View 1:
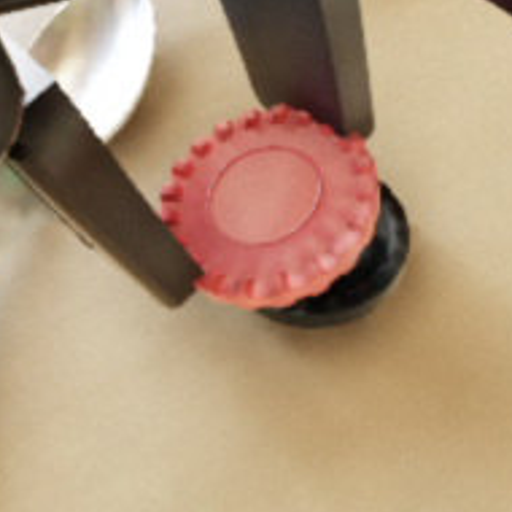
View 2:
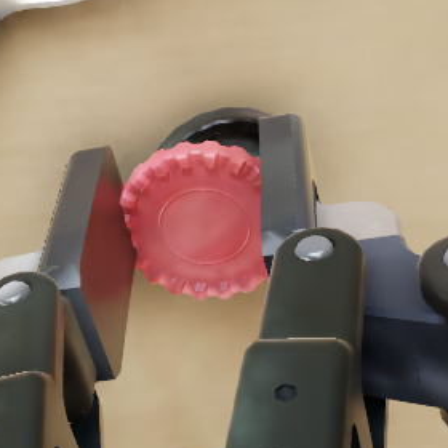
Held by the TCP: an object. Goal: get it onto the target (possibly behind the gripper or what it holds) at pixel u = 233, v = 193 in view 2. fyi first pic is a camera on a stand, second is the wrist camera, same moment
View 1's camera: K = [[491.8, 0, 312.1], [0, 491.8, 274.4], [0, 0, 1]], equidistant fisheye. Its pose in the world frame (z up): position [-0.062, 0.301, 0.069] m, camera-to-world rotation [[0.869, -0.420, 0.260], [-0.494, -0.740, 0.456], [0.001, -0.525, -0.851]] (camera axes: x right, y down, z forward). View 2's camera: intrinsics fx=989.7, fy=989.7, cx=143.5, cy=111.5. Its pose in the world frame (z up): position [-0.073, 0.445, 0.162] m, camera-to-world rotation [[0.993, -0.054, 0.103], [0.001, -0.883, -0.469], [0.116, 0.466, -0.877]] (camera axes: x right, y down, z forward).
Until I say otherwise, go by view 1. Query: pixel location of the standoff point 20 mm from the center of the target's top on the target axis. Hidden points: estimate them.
(312, 132)
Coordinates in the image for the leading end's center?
(270, 208)
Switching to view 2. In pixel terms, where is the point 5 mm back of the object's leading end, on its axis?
(204, 230)
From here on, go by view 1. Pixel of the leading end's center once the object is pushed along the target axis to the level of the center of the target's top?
(273, 238)
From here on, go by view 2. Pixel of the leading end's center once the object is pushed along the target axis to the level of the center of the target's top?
(198, 192)
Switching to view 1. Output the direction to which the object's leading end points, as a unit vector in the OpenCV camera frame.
[0.18, 0.41, 0.90]
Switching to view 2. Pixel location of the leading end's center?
(205, 214)
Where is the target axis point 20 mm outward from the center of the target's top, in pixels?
(255, 255)
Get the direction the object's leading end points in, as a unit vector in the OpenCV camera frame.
[0.11, -0.48, 0.87]
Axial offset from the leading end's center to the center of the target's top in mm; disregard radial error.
7.5 mm
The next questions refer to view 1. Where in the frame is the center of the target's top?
(312, 225)
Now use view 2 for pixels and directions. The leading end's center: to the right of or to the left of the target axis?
Left
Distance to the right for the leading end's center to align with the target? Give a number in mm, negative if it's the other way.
6.1
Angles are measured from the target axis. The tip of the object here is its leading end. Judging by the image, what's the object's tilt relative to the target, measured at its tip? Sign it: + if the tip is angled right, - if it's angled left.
13°
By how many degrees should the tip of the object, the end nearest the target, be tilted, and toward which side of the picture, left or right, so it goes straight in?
13° to the left
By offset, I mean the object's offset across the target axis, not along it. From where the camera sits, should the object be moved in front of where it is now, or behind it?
behind
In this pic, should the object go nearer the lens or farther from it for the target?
Farther
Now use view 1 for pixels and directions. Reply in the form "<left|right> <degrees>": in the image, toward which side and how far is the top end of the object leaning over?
left 11
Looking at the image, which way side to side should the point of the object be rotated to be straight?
Left
